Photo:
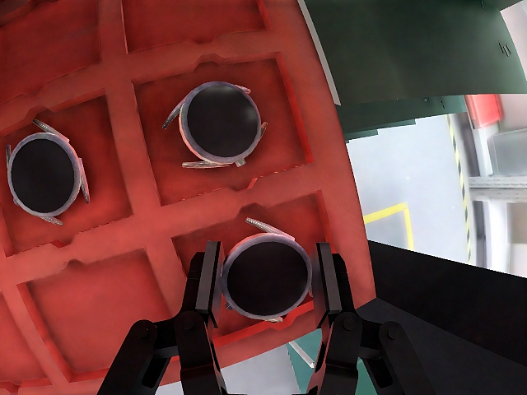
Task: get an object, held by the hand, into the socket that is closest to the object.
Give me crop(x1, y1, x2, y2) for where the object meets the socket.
crop(110, 95, 410, 395)
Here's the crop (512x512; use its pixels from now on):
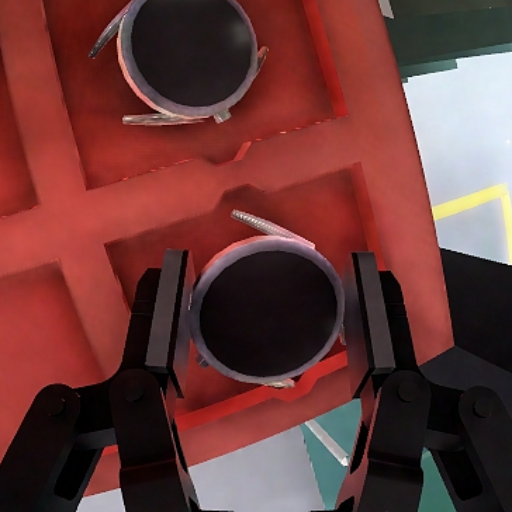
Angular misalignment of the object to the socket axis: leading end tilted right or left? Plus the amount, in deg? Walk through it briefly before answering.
Leading end at [263, 303]
10 mm back along its center line: [270, 316]
If it were straight, that would be at [273, 313]
The difference has a component of 3.8 px left
At about 3.36 px/mm, that's 3.8 / 3.36 = 1.1 mm
Its back end leans asin(1.1 / 10) = 6° that way, so its leading end points right
So: 6° right
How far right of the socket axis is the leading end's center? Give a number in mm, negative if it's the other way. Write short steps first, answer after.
Leading end at [263, 303], socket at [269, 302]
Gap along the axis ≈ 13.5 mm
Pushed straight in, it lands at [251, 292]
Its miss has a component of 18.4 px left
Scale that way ≈ 2.87 px/mm
Offset = 18.4 / 2.87 = 6.4 mm
So: -6.4
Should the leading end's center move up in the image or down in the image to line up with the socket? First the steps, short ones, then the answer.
Leading end at [263, 303], socket at [269, 302]
Gap along the axis ≈ 13.5 mm
Pushed straight in, it lands at [251, 292]
Its miss has a component of 11.6 px up in the image
Scale that way ≈ 2.83 px/mm
Offset = 11.6 / 2.83 = 4.1 mm
So: down
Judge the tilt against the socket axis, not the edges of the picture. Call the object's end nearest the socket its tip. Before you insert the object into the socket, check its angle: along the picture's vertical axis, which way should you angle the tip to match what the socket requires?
Down
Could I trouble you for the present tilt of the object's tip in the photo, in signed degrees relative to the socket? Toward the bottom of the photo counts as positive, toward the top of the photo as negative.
-5°
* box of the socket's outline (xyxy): [97, 149, 401, 441]
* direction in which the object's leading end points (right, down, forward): [-0.18, -0.12, 0.98]
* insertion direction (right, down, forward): [-0.29, -0.03, 0.96]
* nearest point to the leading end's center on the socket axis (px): [283, 314]
